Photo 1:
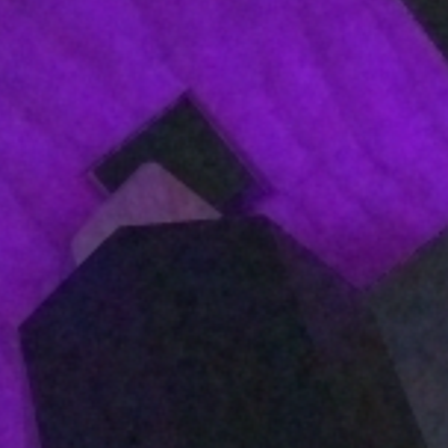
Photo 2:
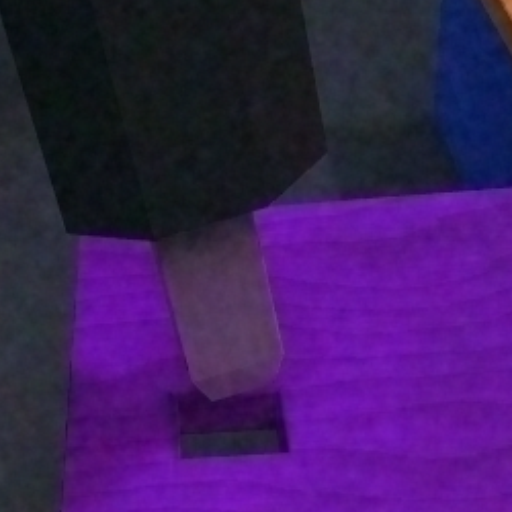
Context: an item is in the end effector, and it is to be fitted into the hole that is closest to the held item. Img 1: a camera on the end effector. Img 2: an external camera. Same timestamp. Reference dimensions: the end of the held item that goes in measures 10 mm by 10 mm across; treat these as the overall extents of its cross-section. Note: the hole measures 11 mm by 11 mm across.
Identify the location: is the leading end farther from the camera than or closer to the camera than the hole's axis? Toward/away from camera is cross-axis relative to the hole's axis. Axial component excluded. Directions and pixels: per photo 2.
farther

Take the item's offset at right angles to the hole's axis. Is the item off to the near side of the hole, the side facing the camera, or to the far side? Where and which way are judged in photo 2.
far

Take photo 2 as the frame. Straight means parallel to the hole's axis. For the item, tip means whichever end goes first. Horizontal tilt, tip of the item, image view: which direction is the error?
Right

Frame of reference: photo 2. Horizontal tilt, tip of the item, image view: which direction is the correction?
Left

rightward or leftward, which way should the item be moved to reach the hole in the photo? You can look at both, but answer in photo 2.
leftward

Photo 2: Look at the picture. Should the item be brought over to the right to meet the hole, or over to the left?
left

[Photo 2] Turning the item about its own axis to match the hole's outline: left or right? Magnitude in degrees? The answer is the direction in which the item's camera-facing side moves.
9° left

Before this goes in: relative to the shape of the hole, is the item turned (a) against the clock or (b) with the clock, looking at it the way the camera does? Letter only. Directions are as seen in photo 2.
a

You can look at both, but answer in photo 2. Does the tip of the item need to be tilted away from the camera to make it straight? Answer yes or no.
yes

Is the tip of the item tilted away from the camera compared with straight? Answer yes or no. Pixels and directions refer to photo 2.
no
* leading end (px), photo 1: (147, 212)
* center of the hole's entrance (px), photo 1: (176, 187)
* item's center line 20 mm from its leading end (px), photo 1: (185, 340)
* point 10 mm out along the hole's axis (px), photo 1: (189, 226)
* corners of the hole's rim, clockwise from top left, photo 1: (78, 178), (188, 93), (272, 196), (164, 279)
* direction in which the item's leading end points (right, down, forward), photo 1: [-0.21, -0.53, 0.82]
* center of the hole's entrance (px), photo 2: (229, 419)
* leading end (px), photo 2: (236, 378)
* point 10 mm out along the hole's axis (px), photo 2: (226, 343)
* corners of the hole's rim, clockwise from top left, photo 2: (174, 392), (279, 385), (288, 449), (177, 455)
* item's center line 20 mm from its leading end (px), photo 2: (196, 213)
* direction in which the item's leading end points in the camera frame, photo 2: [0.28, 0.79, 0.54]
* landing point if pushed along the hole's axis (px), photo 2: (237, 404)
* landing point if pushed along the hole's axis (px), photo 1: (143, 198)
